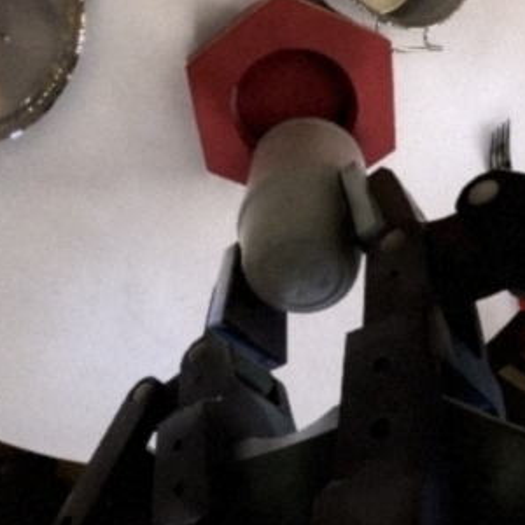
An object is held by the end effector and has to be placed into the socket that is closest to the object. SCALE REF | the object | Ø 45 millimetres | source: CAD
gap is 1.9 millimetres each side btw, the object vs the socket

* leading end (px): [307, 172]
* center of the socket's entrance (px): [294, 110]
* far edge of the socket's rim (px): [299, 167]
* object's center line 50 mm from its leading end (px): [303, 232]
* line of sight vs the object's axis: 20°
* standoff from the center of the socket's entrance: 5.5 mm
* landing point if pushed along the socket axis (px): [306, 165]
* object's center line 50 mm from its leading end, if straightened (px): [315, 255]

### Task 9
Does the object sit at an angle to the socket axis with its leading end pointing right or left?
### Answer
right

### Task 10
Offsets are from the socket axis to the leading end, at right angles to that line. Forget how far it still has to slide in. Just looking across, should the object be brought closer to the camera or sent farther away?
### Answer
closer

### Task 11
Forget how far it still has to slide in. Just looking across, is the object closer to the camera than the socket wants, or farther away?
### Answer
farther away

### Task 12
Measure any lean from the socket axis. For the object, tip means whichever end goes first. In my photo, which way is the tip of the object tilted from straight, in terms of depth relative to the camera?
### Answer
Away from the camera

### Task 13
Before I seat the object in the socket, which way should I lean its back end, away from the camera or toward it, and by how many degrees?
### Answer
Away from the camera, by 9 degrees.
